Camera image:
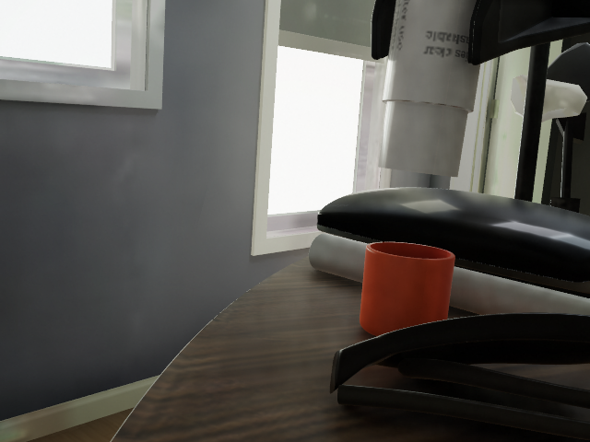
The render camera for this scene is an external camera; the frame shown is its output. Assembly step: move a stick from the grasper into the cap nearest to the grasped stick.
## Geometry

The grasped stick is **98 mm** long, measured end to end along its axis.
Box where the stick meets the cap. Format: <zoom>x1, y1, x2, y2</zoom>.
<zoom>230, 0, 590, 360</zoom>
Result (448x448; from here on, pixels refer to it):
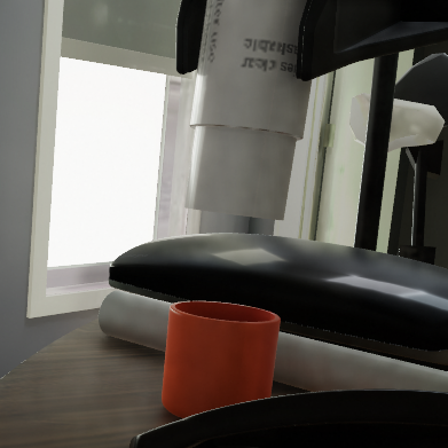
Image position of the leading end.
(233, 213)
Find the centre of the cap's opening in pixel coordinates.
(224, 311)
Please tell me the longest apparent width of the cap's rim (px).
101 px
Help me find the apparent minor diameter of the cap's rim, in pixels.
17 px
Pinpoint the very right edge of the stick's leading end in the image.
(283, 220)
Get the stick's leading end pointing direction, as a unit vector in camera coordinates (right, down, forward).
[-0.12, 0.99, 0.11]
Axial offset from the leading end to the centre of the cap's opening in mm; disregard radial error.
23.6 mm
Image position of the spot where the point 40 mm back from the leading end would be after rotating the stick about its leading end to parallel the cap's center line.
(251, 41)
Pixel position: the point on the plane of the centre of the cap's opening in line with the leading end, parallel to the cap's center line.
(223, 310)
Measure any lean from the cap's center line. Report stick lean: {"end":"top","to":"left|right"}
{"end":"top","to":"right"}
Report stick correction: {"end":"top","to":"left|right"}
{"end":"top","to":"left"}
